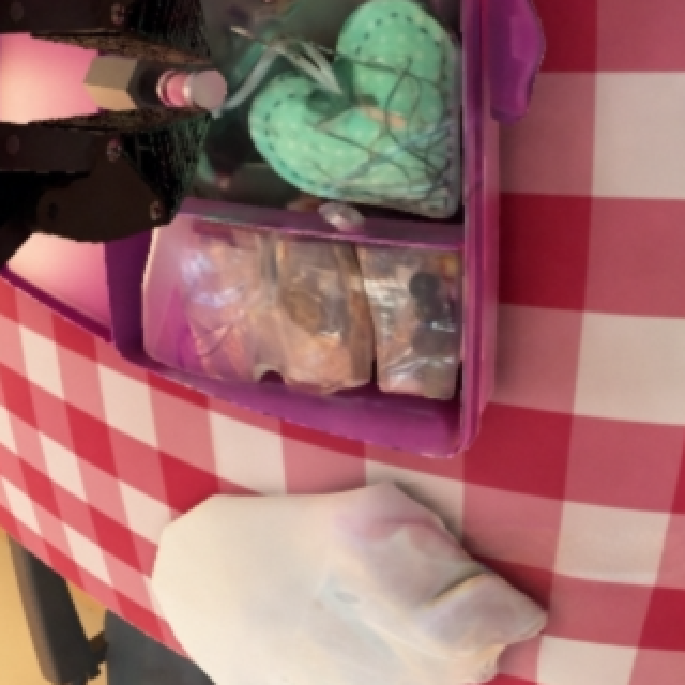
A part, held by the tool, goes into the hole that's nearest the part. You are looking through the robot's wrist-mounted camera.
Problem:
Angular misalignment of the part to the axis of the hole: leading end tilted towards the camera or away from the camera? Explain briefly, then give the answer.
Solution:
If it were straight, the part would be seen about 31° from end-on
It's seen about 16° from end-on
Its tail end leans 31 - 16 = 15° towards the camera, so its leading end points away from the camera
=> away
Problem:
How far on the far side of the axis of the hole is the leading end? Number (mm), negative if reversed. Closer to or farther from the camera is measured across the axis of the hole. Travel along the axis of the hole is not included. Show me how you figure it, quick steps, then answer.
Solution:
Leading end at (173, 88), hole at (154, 86)
Gap along the axis ≈ 17.1 mm
Pushed straight in, it lands at (150, 84)
Its miss has a component of 4.1 px towards the camera
Scale that way ≈ 2.32 px/mm
Offset = 4.1 / 2.32 = 1.8 mm
=> -1.8
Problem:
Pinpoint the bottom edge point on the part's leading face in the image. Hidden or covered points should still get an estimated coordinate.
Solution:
(171, 106)
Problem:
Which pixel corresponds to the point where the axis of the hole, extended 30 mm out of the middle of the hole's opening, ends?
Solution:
(197, 92)
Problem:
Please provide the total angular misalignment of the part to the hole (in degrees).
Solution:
16
